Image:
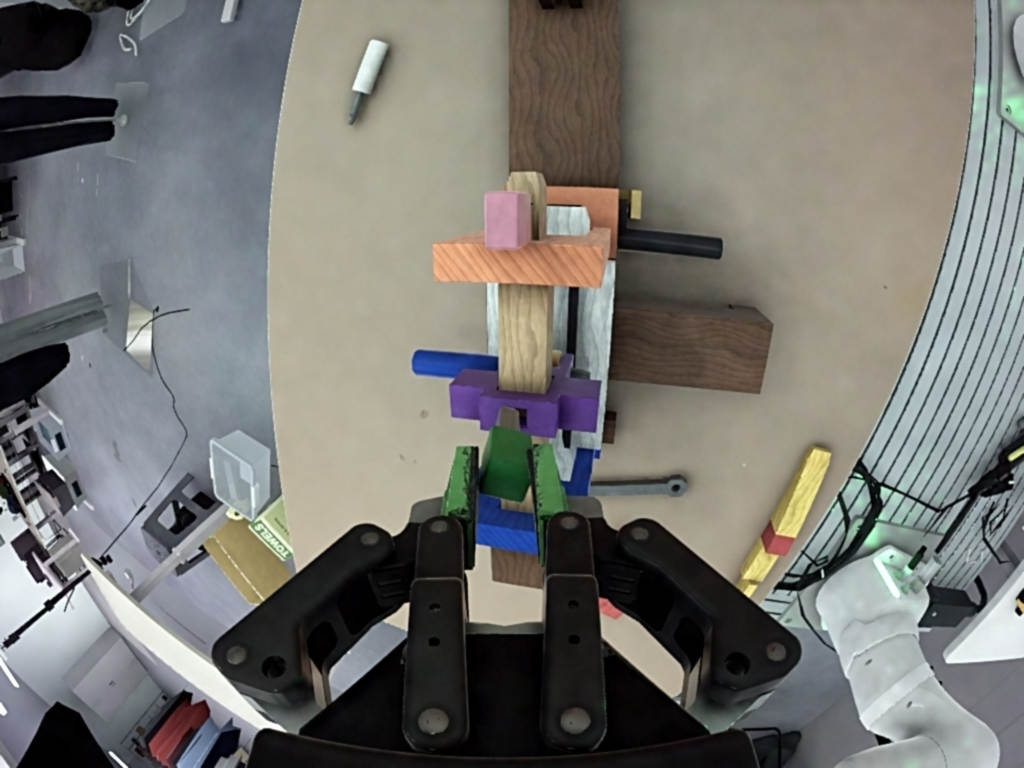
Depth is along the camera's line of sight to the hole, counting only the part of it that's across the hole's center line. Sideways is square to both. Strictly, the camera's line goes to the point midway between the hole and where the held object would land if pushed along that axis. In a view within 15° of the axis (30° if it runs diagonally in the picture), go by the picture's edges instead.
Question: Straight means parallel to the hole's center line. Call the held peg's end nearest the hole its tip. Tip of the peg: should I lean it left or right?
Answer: Right.

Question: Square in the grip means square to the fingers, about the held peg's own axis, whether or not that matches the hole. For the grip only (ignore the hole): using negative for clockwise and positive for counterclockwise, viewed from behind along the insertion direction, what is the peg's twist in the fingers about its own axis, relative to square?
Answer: -16°

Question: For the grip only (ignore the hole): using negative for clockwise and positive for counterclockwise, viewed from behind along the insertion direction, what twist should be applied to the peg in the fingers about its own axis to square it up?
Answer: 16°

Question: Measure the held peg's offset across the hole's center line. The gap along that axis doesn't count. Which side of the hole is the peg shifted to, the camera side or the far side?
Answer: The camera side, 5.6 mm.

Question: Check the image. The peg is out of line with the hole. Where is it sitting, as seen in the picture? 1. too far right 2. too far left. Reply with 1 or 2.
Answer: 2

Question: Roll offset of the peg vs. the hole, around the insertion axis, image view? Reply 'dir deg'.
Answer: cw 17

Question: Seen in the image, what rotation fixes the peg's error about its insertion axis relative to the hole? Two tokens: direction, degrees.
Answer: anticlockwise 17

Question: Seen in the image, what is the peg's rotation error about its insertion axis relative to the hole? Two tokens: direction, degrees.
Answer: clockwise 17

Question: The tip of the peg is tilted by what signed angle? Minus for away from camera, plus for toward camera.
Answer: -6°

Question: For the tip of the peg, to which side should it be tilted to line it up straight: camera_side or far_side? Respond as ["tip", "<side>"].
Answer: ["tip", "camera_side"]
